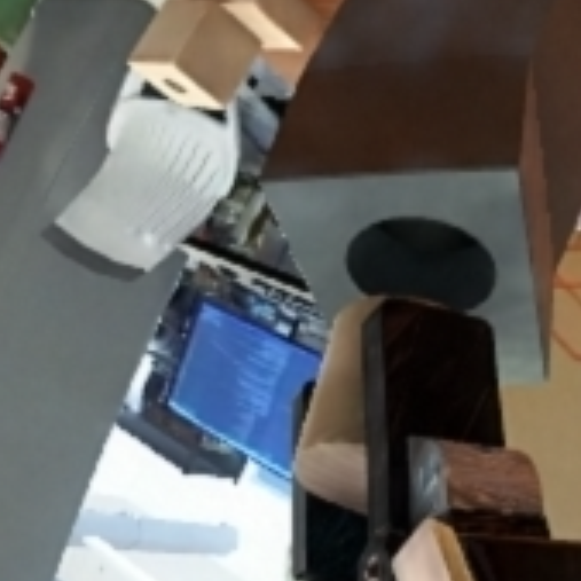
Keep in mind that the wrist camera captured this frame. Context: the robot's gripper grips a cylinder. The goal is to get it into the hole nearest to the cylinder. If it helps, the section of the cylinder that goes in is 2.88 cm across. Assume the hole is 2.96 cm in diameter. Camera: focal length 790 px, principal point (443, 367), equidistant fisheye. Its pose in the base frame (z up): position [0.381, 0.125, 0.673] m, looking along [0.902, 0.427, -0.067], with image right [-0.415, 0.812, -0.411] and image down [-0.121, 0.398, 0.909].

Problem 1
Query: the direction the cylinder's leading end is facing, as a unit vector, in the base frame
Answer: [0.53, 0.05, -0.85]
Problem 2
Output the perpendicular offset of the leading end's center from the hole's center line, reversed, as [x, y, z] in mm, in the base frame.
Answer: [-3.8, -2.4, -2.4]
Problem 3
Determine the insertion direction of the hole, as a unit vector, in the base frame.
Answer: [0.53, 0.00, -0.85]
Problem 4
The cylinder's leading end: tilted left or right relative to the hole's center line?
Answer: Right
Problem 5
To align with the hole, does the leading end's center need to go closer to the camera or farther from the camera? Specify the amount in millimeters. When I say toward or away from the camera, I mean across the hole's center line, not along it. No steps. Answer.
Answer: 5.1 mm closer
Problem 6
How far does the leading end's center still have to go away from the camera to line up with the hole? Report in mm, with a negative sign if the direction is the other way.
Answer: -5.1
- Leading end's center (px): (407, 343)
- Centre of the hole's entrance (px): (420, 270)
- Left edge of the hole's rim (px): (344, 256)
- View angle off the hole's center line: 50.9 degrees
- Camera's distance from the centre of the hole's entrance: 15.2 cm
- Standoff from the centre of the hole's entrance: 13.5 mm
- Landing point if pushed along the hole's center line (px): (418, 286)
